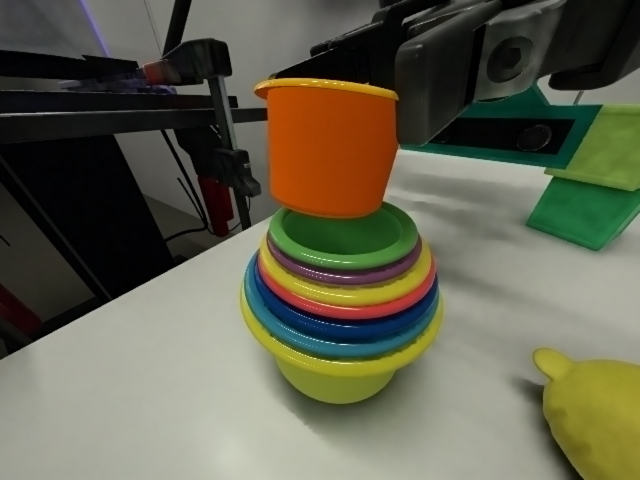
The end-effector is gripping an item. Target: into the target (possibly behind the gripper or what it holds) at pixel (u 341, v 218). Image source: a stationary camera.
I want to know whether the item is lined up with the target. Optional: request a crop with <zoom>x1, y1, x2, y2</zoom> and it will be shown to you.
<zoom>200, 90, 480, 370</zoom>
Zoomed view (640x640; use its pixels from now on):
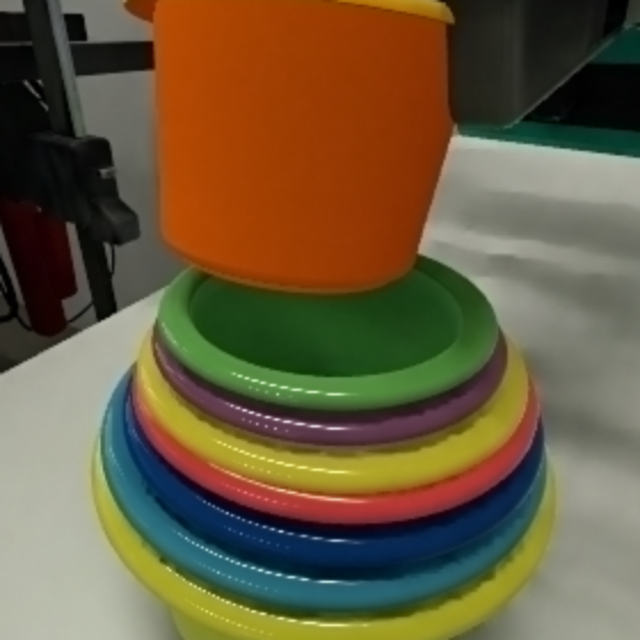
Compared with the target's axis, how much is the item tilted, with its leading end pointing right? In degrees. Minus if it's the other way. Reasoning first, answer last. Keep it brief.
Leading end at (286, 255)
30 mm back along its center line: (311, 53)
If it were straight, that would be at (289, 51)
The difference has a component of 21.9 px right
At about 7.09 px/mm, that's 21.9 / 7.09 = 3.1 mm
Its tail end leans asin(3.1 / 30) = 6° that way, so its leading end points left
Final answer: -6
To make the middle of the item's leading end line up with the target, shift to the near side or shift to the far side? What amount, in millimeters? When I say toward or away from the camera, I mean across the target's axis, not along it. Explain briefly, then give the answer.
Leading end at (286, 255), target at (324, 292)
Gap along the axis ≈ 4.5 mm
Pushed straight in, it lands at (286, 279)
Its miss has a component of 12.0 px to the far side
Scale that way ≈ 2.58 px/mm
Offset = 12.0 / 2.58 = 4.7 mm
Final answer: 4.7 mm to the near side
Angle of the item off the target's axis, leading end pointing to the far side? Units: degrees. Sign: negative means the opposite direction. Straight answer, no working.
-7
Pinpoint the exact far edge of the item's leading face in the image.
(289, 229)
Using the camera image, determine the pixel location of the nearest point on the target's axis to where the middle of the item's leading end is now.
(325, 267)
